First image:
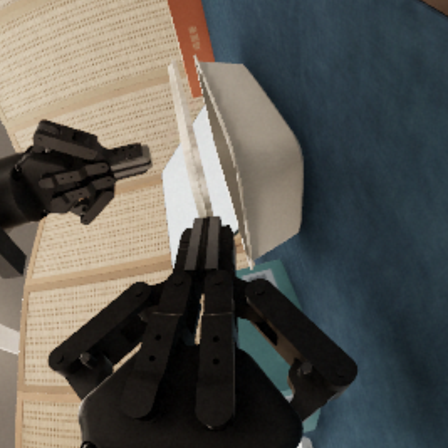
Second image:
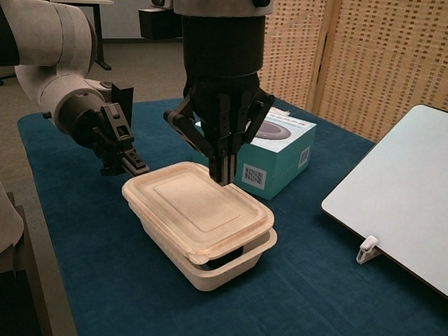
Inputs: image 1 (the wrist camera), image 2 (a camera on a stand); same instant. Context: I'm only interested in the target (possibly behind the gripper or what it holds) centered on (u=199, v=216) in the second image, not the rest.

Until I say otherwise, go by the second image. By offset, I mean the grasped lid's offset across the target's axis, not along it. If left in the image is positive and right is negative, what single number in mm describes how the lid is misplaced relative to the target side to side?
+6.8 mm
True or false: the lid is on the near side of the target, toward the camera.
False
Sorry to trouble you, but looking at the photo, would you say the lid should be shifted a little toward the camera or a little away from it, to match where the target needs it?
toward
